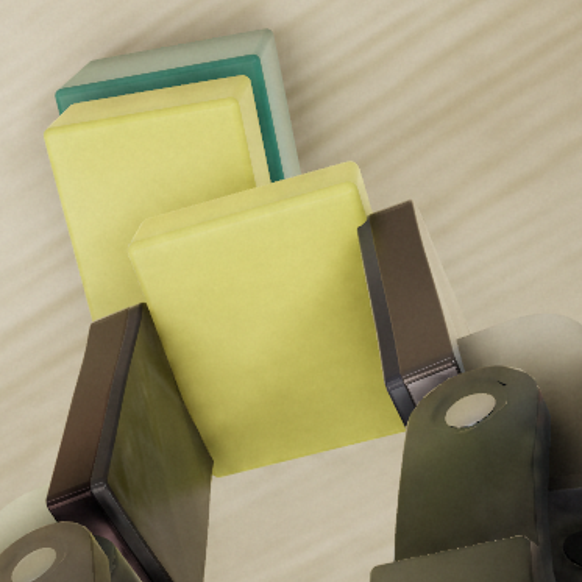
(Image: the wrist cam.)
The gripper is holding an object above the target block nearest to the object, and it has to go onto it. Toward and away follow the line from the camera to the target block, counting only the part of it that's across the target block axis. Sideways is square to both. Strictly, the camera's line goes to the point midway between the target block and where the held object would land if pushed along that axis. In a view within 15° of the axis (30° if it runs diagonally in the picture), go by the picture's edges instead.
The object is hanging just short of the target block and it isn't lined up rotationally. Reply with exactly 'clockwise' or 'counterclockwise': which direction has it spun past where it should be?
counterclockwise

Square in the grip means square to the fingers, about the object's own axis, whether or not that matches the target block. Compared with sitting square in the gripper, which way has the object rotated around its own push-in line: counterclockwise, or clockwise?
It has rotated clockwise, by 6 degrees.

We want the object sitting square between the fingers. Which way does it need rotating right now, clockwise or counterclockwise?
It needs rotating counterclockwise, by 6°.

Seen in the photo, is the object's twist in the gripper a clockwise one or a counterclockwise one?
It's a clockwise twist.

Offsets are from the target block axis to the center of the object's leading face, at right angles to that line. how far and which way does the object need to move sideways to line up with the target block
19 mm left

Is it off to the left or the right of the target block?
right
